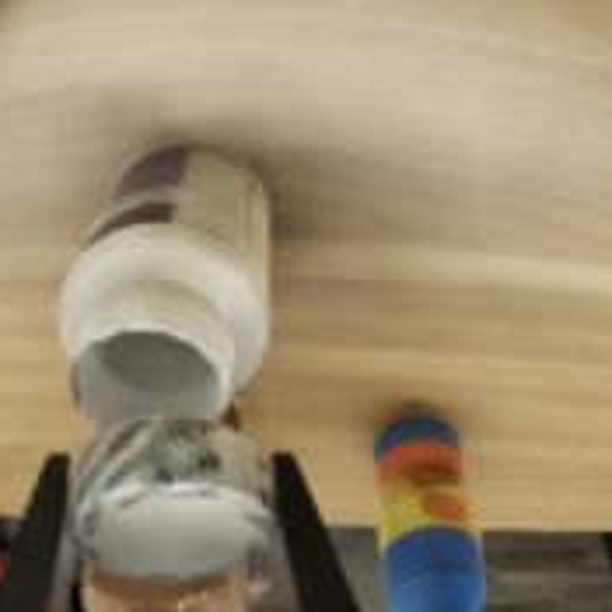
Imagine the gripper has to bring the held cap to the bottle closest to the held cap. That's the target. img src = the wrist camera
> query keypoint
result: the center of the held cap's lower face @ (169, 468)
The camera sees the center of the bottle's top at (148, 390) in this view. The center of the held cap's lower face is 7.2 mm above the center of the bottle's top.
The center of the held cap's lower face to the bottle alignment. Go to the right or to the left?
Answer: left
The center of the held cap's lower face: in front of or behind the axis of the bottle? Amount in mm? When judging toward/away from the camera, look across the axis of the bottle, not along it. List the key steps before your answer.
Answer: Leading end at (169, 468), bottle at (148, 390)
Gap along the axis ≈ 7.2 mm
Pushed straight on, it lands at (173, 443)
Its miss has a component of 47.6 px away from the viewer
Scale that way ≈ 3.71 px/mm
Offset = 47.6 / 3.71 = 12.8 mm
Answer: 12.8 mm behind
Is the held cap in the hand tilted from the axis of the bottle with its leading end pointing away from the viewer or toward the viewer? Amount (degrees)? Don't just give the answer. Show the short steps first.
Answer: Leading end at (169, 468)
10 mm back along its center line: (170, 512)
If it were straight, that would be at (163, 506)
The difference has a component of 5.5 px away from the viewer
At about 3.39 px/mm, that's 5.5 / 3.39 = 1.6 mm
Its rear end leans asin(1.6 / 10) = 9° that way, so its leading end points toward the viewer
Answer: 9° toward
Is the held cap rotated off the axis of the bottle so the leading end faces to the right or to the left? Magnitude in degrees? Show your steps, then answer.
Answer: Leading end at (169, 468)
10 mm back along its center line: (170, 512)
If it were straight, that would be at (163, 506)
The difference has a component of 8.1 px to the right
At about 5.29 px/mm, that's 8.1 / 5.29 = 1.5 mm
Its rear end leans asin(1.5 / 10) = 9° that way, so its leading end points to the left
Answer: 9° left
